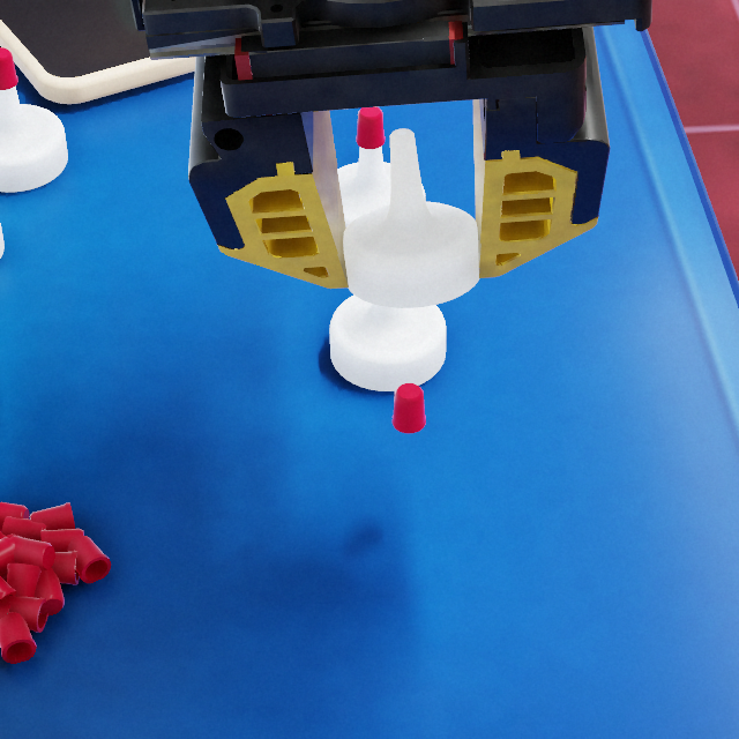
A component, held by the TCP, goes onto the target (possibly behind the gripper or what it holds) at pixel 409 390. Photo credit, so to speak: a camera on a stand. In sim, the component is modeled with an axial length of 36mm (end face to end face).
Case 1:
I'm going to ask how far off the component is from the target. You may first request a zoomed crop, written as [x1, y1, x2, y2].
[270, 110, 590, 430]
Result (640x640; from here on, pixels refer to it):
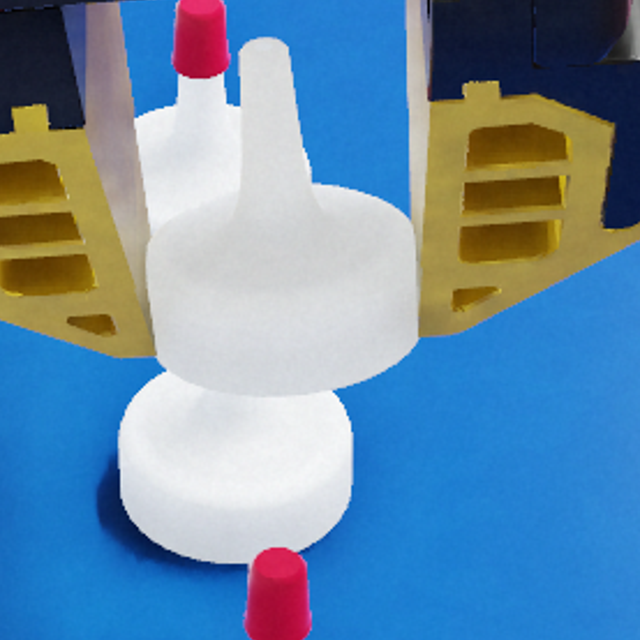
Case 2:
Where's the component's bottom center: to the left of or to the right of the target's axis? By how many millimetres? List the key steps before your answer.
Bottom at (286, 328), target at (278, 562)
Gap along the axis ≈ 38.7 mm
Pushed straight on, it lands at (286, 573)
Its miss has a component of 8.3 px right
Scale that way ≈ 8.18 px/mm
Offset = 8.3 / 8.18 = 1.0 mm
So: right, 1.0 mm
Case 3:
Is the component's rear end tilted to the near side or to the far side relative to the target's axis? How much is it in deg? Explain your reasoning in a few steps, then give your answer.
If it were straight, the component would be seen about 51° from end-on
It's seen about 61° from end-on
Its rear end leans 61 - 51 = 10° to the far side, so its bottom points to the near side
So: far side, 10 degrees
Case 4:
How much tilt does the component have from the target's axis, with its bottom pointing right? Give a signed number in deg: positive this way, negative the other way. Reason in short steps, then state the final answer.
Bottom at (286, 328)
30 mm back along its center line: (267, 95)
If it were straight, that would be at (287, 120)
The difference has a component of 19.8 px left
At about 8.95 px/mm, that's 19.8 / 8.95 = 2.2 mm
Its rear end leans asin(2.2 / 30) = 4° that way, so its bottom points right
So: +4
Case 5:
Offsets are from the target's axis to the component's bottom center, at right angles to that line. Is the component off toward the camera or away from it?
toward
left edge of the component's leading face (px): (148, 337)
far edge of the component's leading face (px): (288, 263)
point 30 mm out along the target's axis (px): (278, 374)
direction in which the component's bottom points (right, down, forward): [0.08, 0.85, 0.52]
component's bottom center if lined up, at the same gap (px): (278, 317)
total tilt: 11 degrees
